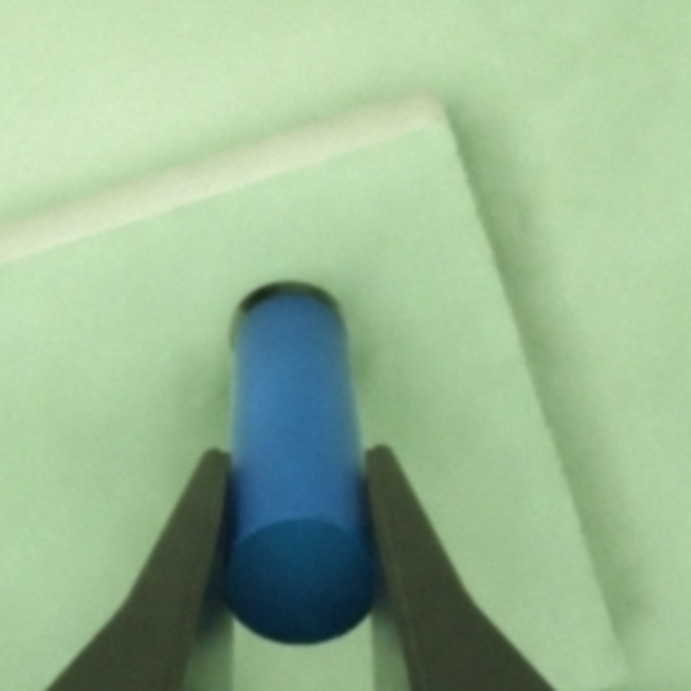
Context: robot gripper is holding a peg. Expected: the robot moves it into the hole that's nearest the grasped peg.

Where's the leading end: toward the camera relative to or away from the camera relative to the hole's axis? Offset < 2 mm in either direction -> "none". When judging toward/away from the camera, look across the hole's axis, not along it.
none
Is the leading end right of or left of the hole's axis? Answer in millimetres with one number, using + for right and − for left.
0.3
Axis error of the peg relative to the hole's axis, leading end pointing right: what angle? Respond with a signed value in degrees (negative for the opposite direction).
-1
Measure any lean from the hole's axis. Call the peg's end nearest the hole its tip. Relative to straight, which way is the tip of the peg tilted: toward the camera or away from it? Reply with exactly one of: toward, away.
away
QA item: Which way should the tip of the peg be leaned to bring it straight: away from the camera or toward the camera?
The tip should be leaned 5° toward the camera.
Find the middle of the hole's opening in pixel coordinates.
(289, 334)
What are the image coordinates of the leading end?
(291, 343)
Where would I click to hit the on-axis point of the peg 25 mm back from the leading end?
(295, 442)
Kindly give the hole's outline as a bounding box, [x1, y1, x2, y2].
[230, 283, 348, 384]
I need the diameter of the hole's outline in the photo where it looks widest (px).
119
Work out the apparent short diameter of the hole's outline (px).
101
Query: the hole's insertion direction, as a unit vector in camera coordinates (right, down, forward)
[0.01, -0.39, 0.92]
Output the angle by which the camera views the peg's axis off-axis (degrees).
28
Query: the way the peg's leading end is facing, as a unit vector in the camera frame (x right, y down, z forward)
[0.01, -0.31, 0.95]
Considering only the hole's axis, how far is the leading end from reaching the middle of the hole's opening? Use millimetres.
1.9 mm
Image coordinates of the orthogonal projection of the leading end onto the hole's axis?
(289, 341)
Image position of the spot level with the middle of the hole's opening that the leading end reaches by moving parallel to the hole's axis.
(291, 335)
